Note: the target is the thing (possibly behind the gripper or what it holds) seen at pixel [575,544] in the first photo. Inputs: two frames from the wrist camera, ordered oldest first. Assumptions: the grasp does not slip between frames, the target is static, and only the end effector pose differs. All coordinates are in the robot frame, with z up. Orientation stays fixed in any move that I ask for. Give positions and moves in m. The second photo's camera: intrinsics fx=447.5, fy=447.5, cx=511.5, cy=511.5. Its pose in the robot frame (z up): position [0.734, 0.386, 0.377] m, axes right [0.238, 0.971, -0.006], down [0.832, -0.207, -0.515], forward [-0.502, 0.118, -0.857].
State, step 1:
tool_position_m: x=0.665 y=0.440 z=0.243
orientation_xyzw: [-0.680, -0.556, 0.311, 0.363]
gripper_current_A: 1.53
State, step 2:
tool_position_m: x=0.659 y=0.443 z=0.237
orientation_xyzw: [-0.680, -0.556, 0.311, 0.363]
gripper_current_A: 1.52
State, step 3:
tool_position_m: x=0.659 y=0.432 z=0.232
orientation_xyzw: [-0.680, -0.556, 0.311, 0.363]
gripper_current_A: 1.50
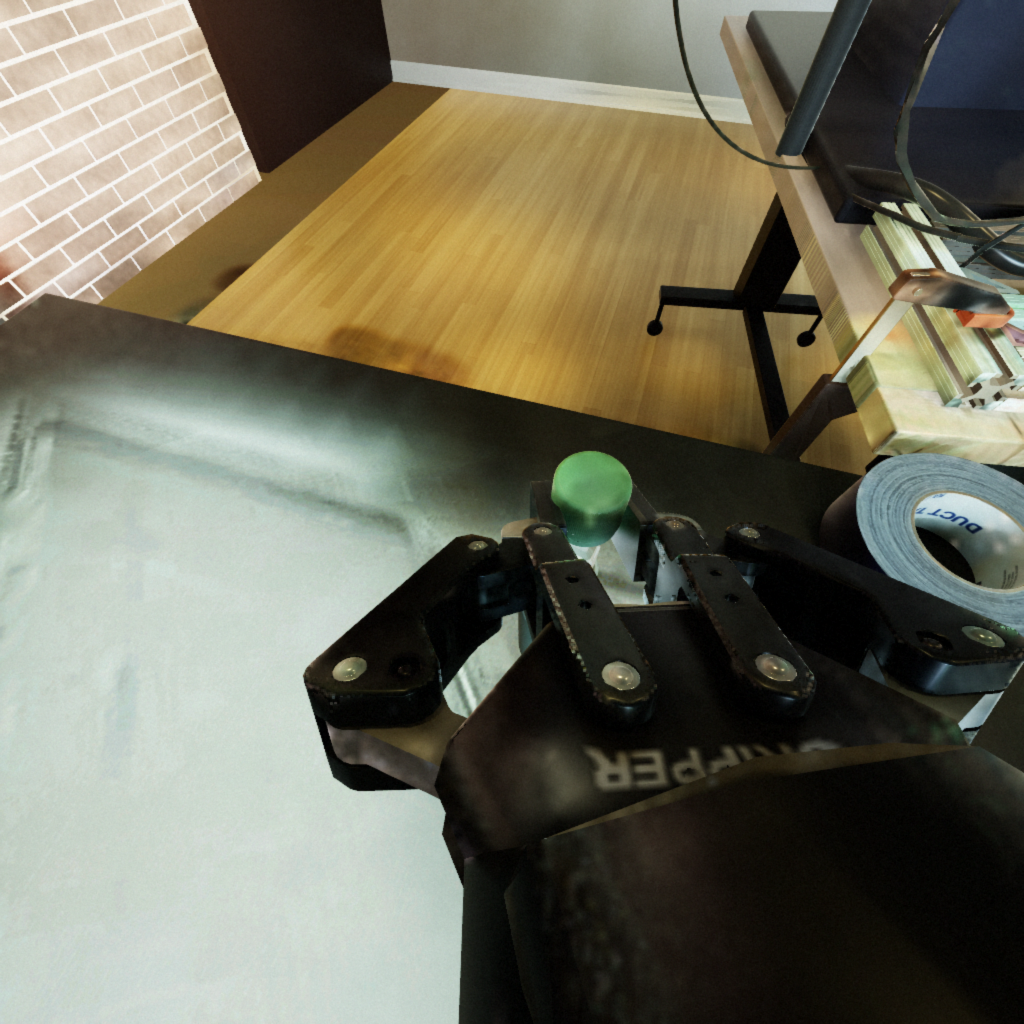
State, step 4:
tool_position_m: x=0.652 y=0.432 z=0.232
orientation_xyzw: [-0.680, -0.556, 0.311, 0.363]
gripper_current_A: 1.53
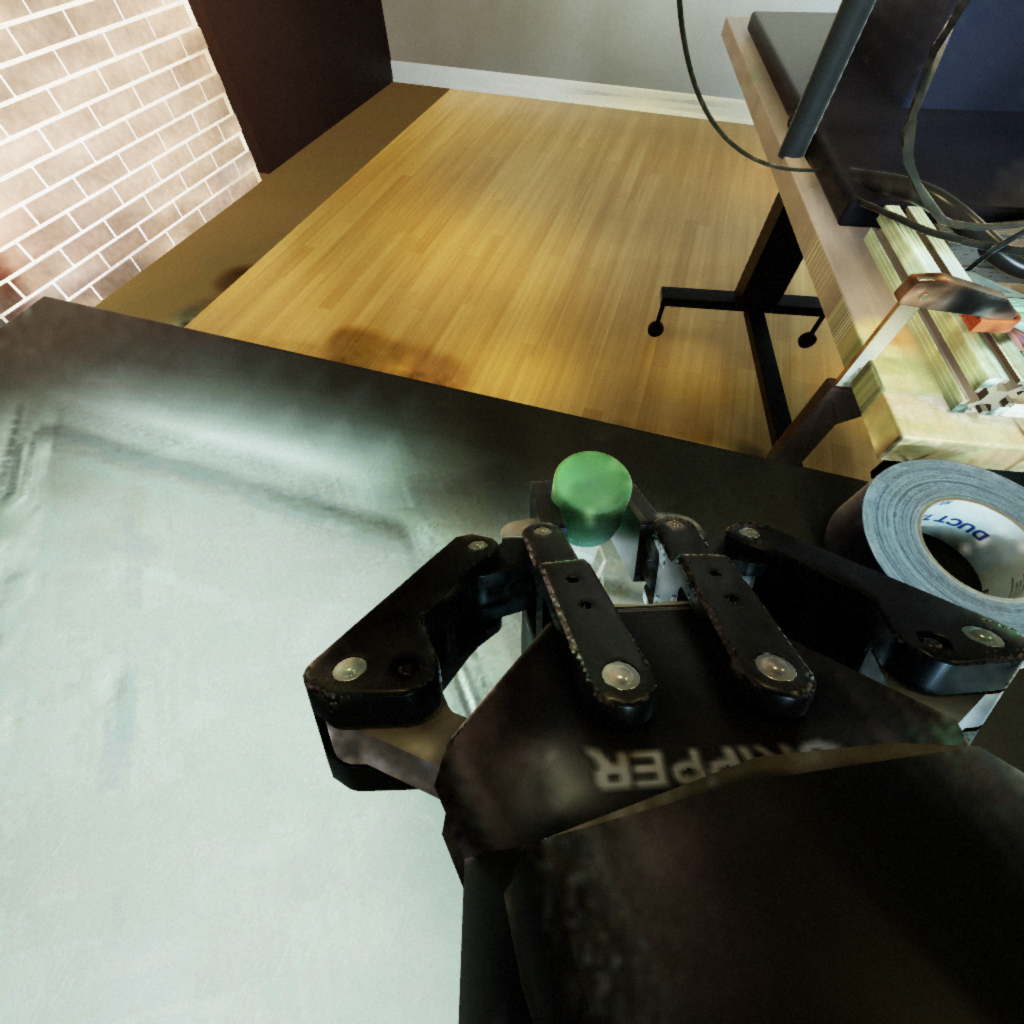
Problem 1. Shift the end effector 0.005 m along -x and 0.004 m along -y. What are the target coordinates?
x=0.647 y=0.428 z=0.232
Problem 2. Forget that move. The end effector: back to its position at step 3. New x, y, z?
x=0.659 y=0.432 z=0.232
